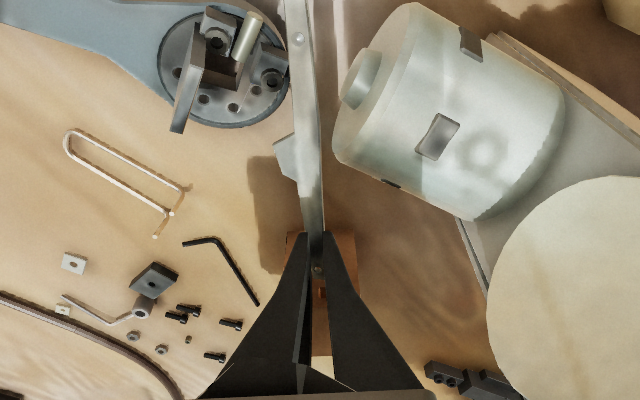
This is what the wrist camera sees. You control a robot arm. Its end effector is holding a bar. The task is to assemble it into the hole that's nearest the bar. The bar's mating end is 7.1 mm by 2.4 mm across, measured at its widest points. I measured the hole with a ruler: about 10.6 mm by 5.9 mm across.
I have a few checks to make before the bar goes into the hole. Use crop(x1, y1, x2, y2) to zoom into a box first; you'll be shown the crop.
crop(270, 230, 370, 330)
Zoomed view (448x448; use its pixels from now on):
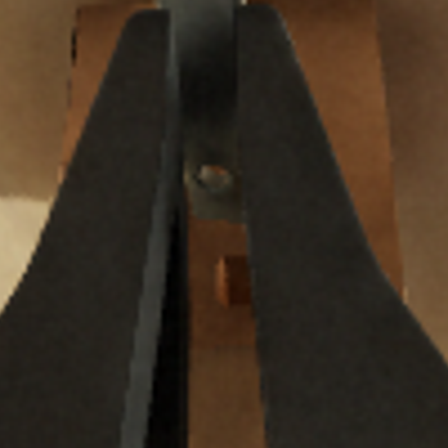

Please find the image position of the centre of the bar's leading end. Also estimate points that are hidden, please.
(225, 214)

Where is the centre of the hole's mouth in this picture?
(277, 279)

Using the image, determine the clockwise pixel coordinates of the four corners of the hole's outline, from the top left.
(217, 257), (336, 252), (339, 302), (217, 306)

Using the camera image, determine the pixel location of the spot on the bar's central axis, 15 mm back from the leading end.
(211, 83)

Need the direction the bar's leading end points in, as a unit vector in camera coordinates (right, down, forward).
[0.07, 0.82, 0.57]

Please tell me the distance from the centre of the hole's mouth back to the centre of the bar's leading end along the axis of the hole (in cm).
0.68

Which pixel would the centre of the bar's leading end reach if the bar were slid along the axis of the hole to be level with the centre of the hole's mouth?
(229, 269)

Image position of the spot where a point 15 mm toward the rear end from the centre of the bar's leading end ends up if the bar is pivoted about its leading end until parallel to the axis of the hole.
(215, 82)

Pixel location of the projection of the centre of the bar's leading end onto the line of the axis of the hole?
(274, 223)

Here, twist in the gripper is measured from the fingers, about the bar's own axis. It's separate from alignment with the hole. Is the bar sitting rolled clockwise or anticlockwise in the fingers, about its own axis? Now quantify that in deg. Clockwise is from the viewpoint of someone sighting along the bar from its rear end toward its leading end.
14° clockwise

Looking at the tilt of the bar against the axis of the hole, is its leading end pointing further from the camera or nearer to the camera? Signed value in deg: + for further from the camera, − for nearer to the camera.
0

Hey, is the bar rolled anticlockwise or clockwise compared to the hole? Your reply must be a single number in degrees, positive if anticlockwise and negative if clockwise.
-13

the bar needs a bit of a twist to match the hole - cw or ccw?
ccw

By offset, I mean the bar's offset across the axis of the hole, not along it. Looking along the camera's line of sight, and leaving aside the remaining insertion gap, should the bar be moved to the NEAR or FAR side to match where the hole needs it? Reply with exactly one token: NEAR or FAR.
NEAR

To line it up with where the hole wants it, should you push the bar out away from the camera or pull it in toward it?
Pull in
